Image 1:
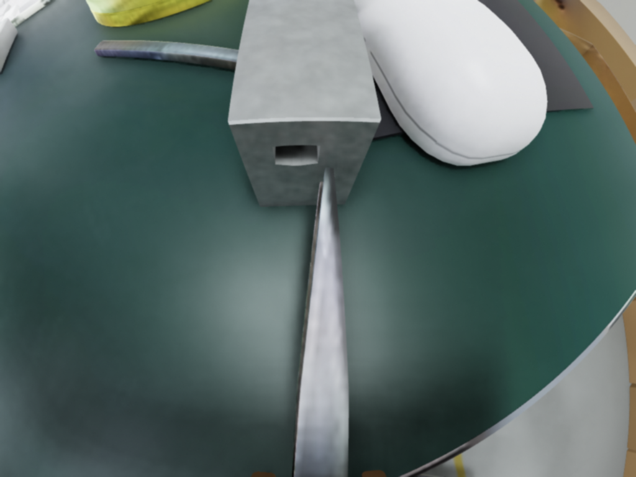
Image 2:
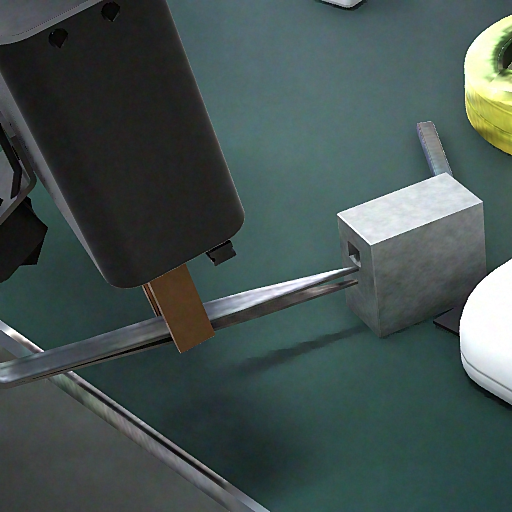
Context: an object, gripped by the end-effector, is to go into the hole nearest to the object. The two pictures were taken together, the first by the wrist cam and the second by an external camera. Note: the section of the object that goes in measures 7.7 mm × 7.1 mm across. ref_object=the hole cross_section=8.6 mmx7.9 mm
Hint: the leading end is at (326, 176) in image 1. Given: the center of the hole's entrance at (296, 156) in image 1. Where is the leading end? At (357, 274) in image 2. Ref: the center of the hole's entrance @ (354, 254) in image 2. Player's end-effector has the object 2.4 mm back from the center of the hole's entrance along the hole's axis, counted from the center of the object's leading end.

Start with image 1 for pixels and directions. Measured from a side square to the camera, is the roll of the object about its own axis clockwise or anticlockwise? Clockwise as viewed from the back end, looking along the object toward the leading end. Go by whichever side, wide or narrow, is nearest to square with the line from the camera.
clockwise

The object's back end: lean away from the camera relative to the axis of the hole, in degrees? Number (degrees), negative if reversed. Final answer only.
-3

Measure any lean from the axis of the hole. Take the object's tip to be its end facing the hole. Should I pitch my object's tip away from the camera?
No.

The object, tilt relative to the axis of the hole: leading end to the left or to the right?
right

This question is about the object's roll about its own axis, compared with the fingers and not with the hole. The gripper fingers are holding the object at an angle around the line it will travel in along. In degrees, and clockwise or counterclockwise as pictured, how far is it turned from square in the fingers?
7 degrees, clockwise

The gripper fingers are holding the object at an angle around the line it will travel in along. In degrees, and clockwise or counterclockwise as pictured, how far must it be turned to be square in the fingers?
7 degrees, counterclockwise

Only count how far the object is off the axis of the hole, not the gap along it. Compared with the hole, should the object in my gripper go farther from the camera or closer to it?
It should go closer to the camera.
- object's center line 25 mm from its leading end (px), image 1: (323, 303)
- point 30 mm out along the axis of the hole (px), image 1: (301, 320)
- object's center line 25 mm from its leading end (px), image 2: (292, 293)
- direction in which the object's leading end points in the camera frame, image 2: [0.92, -0.26, 0.28]
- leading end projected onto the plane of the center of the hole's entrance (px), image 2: (363, 272)
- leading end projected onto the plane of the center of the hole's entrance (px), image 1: (325, 165)
